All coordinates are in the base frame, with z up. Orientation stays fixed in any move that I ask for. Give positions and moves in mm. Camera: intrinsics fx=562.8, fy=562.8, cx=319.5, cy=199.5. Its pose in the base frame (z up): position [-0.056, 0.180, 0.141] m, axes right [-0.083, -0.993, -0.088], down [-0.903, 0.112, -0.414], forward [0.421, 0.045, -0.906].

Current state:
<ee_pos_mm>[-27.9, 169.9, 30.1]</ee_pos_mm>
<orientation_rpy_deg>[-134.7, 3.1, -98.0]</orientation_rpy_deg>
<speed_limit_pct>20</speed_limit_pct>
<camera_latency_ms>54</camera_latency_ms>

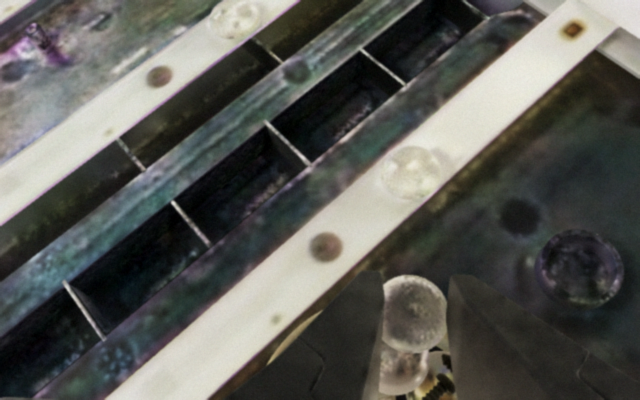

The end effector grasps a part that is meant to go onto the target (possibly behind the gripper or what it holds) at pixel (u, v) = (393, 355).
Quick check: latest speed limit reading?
20%

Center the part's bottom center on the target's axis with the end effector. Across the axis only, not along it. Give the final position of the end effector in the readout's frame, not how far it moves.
[-34.4, 173.9, 30.1]
